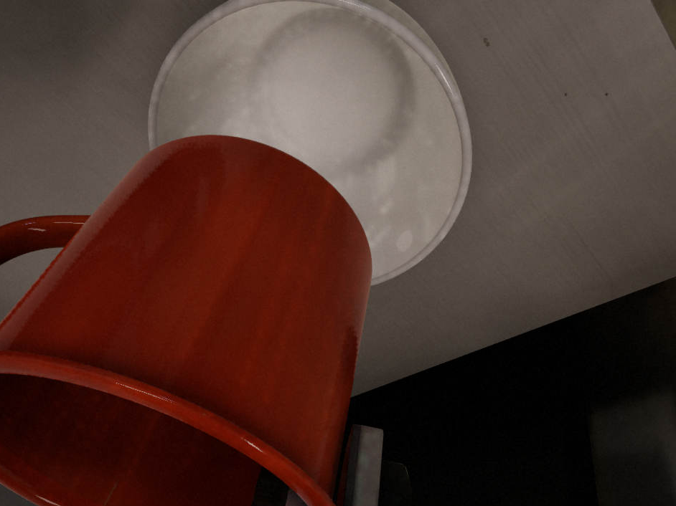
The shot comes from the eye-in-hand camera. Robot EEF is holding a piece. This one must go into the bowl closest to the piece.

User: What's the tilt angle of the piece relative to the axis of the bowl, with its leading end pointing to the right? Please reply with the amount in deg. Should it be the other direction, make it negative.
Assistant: 1
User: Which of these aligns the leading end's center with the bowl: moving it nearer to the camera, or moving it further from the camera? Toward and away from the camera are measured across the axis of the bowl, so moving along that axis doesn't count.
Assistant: Further
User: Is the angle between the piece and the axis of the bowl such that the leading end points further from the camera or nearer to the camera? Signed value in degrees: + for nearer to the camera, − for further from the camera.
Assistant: 2
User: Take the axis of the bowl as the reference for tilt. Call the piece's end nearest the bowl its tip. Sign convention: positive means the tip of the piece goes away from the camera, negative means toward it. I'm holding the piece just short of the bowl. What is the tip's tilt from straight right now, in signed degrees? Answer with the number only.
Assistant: -2
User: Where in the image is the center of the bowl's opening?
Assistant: (300, 176)
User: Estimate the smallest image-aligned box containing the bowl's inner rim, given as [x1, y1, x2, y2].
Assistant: [154, 1, 462, 288]
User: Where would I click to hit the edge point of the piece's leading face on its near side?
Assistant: (282, 147)
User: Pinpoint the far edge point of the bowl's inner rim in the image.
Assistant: (258, 275)
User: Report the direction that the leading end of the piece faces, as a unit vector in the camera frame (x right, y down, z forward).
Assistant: [0.26, -0.76, 0.60]
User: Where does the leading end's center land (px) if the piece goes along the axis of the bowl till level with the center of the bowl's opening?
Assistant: (293, 137)
